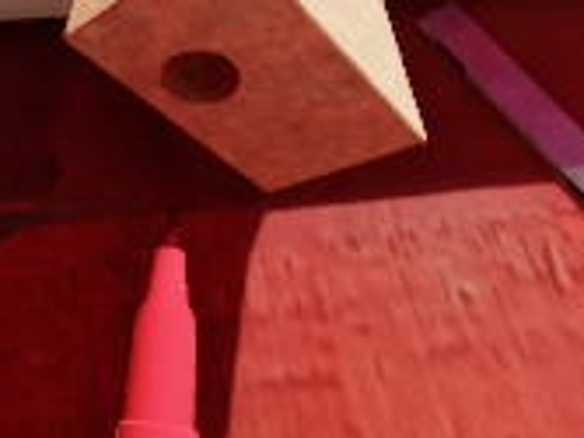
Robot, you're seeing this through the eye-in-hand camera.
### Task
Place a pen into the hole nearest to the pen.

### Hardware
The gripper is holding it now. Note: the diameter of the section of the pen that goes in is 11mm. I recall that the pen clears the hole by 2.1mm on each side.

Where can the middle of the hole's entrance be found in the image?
(199, 78)

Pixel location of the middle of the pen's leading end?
(173, 204)

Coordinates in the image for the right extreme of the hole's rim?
(240, 81)

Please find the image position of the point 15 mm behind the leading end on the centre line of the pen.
(167, 298)

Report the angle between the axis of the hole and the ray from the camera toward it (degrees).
48

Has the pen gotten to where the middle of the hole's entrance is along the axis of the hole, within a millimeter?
No

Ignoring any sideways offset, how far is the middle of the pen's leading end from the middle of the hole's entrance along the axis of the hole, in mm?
22 mm

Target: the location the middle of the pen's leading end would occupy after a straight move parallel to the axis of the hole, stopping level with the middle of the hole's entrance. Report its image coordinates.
(180, 102)

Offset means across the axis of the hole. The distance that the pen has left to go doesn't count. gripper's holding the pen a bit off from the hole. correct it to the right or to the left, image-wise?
to the right

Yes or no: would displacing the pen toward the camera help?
Yes

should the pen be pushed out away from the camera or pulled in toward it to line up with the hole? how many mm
pulled in toward the camera, 7 mm

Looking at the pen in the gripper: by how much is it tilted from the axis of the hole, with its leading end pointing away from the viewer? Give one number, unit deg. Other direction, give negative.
-5
